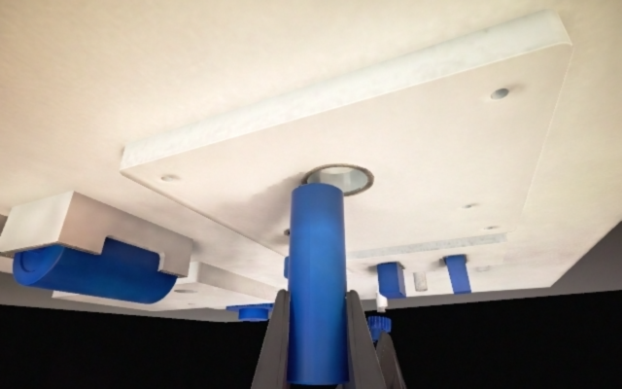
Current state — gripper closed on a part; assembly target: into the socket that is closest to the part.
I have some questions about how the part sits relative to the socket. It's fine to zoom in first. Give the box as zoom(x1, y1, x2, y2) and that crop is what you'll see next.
zoom(180, 89, 480, 389)
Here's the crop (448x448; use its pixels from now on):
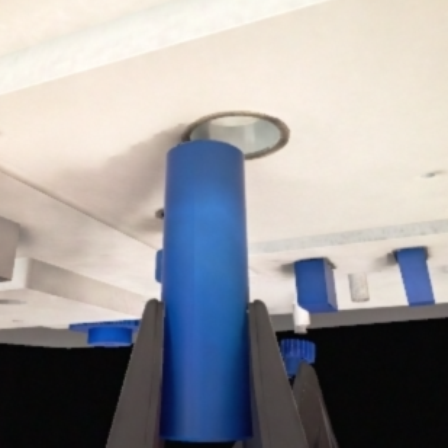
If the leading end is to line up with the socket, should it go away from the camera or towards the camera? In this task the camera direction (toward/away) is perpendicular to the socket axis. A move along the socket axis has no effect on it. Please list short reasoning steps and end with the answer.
Leading end at (204, 156), socket at (234, 138)
Gap along the axis ≈ 4.8 mm
Pushed straight in, it lands at (204, 134)
Its miss has a component of 4.3 px towards the camera
Scale that way ≈ 2.26 px/mm
Offset = 4.3 / 2.26 = 1.9 mm
Final answer: Away
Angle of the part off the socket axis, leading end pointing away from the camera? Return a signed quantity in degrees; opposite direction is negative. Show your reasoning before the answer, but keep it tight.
If it were straight, the part would be seen about 65° from end-on
It's seen about 65° from end-on
Its back end leans 65 - 65 = 0°
Final answer: 0
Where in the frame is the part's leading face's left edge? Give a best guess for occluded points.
(165, 156)
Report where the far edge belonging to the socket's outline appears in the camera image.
(234, 157)
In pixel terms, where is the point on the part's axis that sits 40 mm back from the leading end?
(205, 374)
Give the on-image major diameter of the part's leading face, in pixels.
78 px
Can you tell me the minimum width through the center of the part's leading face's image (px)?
33 px
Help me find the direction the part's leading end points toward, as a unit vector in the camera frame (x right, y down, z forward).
[0.01, -0.91, 0.42]
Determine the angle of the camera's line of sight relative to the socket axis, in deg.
63°
